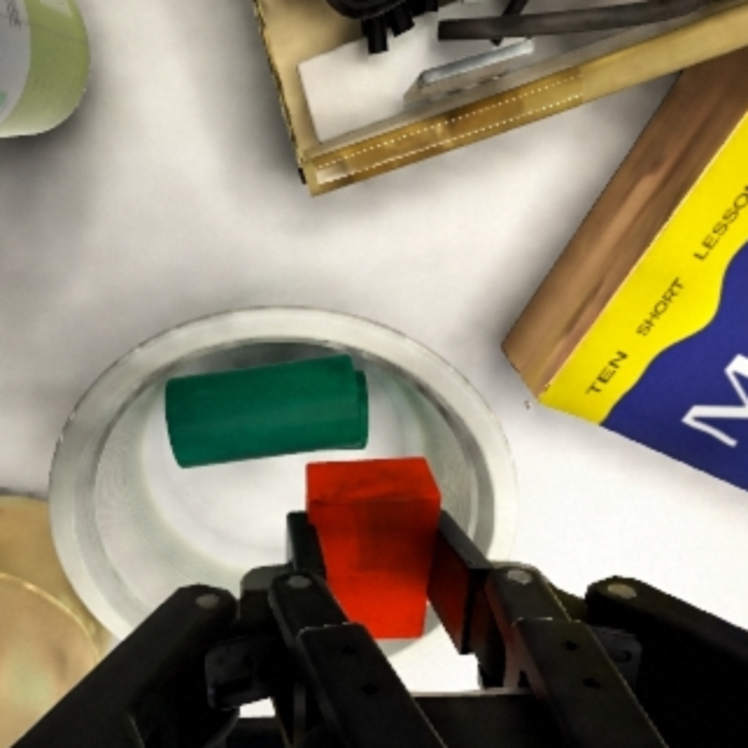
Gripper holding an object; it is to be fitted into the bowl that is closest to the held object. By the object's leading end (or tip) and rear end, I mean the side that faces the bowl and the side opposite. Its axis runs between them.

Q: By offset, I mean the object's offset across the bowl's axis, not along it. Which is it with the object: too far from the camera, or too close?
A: Too close to the camera, 14.6 mm.
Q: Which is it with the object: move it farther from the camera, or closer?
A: Move it farther from the camera, 14.6 mm.
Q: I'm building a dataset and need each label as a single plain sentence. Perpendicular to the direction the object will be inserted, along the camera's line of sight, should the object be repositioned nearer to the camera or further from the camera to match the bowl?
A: It should be repositioned further from the camera.
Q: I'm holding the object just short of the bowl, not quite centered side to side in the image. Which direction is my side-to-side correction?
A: Leftward.
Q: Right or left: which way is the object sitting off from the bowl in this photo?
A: right
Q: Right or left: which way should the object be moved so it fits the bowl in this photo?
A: left
